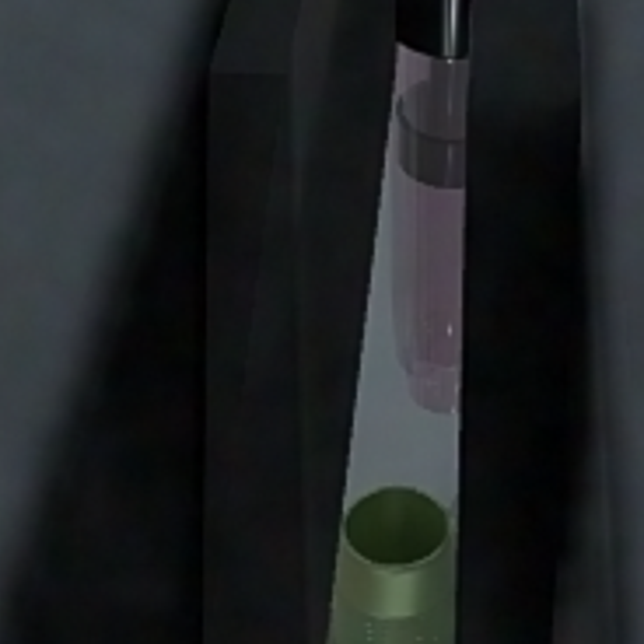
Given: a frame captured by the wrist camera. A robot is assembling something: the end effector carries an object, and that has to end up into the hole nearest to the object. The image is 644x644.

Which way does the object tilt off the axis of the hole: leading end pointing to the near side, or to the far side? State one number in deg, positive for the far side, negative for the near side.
6.0
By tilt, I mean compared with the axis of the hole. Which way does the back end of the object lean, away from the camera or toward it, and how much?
Toward the camera, 6.0 degrees.
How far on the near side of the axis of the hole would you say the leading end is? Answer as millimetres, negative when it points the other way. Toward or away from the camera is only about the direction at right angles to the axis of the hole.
0.4
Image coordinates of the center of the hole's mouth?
(395, 526)
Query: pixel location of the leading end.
(447, 383)
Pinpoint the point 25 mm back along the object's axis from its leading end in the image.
(451, 82)
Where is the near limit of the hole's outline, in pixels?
(395, 566)
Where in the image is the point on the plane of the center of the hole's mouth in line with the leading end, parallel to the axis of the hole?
(446, 530)
